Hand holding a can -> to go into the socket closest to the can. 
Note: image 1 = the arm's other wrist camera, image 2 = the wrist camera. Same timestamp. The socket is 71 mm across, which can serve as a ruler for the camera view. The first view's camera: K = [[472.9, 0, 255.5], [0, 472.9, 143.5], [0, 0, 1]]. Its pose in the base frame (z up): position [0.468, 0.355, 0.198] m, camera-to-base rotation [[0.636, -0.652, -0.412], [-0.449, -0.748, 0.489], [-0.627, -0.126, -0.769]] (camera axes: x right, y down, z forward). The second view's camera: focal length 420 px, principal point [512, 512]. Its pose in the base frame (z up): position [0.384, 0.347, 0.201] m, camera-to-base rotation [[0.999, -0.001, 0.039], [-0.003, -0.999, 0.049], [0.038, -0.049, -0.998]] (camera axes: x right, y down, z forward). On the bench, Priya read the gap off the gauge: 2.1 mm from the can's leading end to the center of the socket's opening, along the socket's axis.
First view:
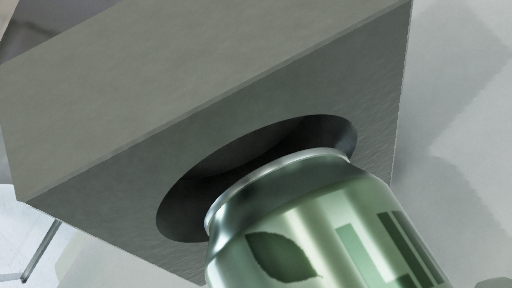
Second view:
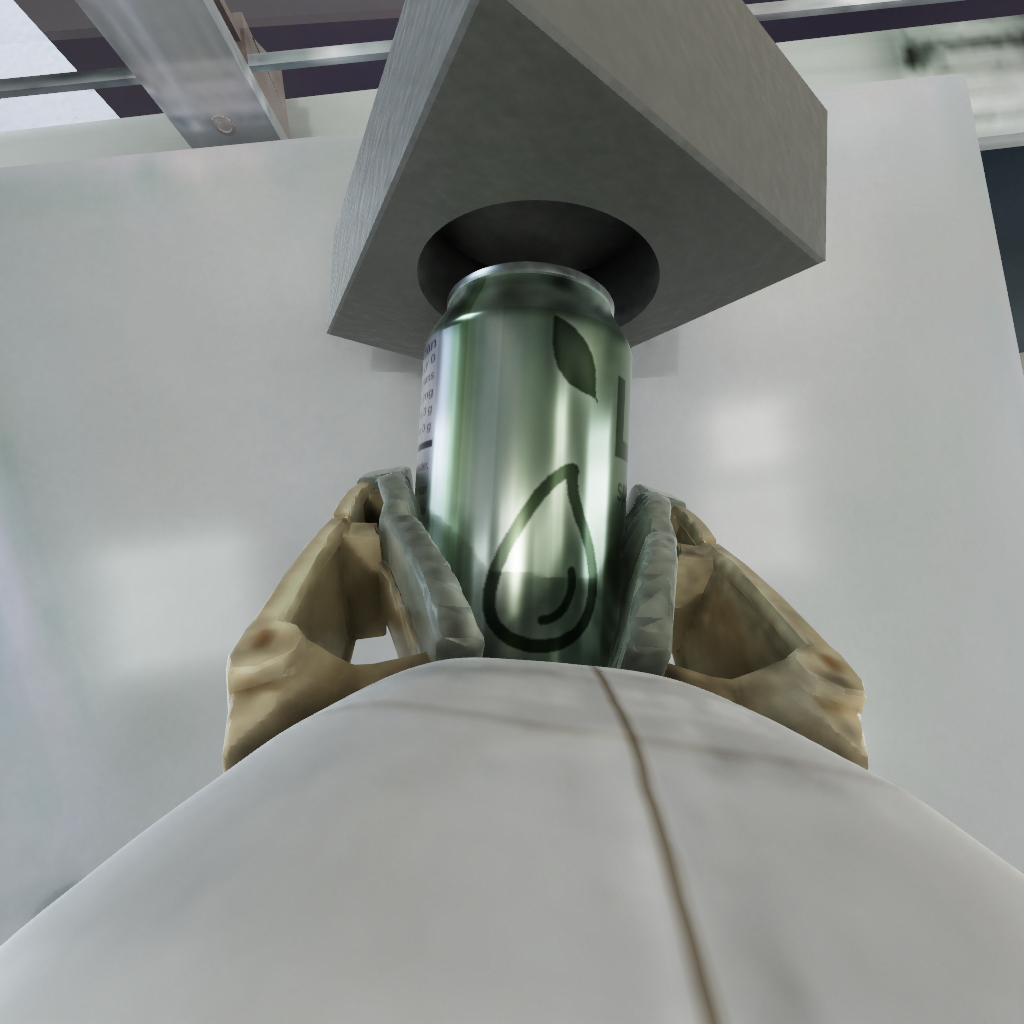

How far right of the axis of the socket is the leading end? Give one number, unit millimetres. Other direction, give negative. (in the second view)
-1.6

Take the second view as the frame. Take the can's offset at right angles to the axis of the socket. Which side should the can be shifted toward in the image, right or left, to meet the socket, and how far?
Right, 1.6 mm

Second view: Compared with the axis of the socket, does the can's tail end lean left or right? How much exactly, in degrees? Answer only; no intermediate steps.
0.3 deg left

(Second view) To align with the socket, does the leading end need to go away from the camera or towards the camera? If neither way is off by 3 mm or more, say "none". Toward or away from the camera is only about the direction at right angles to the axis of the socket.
Towards

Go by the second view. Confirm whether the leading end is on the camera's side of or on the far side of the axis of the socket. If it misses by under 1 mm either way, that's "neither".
Far side
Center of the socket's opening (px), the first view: [261, 186]
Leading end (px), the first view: [277, 194]
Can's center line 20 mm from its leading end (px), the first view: [304, 246]
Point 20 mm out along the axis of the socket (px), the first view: [288, 239]
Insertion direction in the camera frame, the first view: [-0.41, -0.78, 0.47]
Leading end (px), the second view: [530, 313]
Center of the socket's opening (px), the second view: [536, 292]
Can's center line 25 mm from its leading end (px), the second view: [526, 389]
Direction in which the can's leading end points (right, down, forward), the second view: [0.05, -1.00, 0.05]
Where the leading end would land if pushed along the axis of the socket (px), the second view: [530, 306]
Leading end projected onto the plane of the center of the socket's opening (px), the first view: [274, 189]

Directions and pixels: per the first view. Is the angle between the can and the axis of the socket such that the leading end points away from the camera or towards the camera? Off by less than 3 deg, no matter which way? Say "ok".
ok
